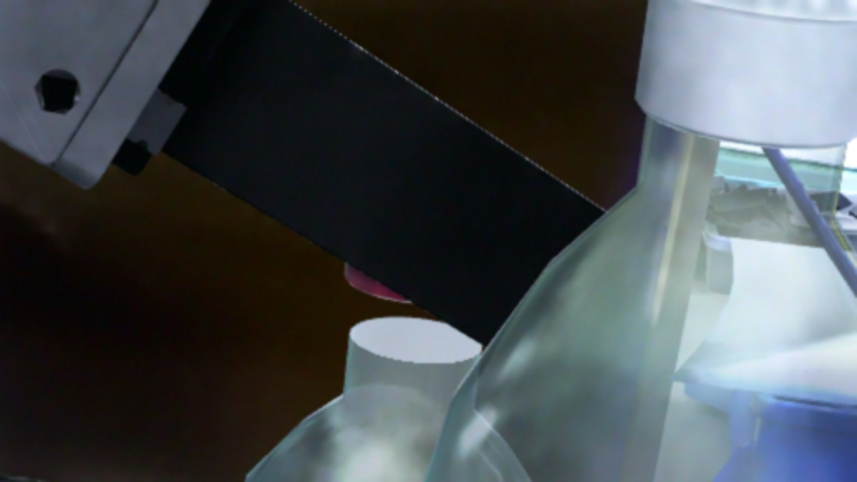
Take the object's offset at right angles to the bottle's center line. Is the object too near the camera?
No
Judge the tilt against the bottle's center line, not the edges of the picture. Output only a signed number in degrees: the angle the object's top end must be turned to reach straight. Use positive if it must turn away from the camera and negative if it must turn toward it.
-4
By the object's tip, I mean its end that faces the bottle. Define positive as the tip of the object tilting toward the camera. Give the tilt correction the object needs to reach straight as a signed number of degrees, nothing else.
-4
